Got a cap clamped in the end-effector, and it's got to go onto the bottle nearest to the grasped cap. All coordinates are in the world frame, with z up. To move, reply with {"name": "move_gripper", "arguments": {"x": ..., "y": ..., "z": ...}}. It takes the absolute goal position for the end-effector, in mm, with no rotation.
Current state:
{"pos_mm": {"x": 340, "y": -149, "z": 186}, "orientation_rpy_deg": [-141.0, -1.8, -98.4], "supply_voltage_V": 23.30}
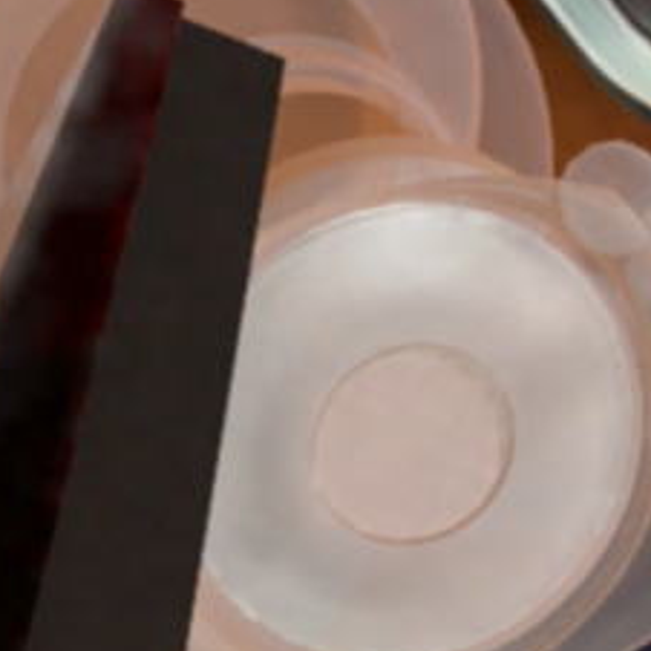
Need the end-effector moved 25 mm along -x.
{"name": "move_gripper", "arguments": {"x": 315, "y": -149, "z": 186}}
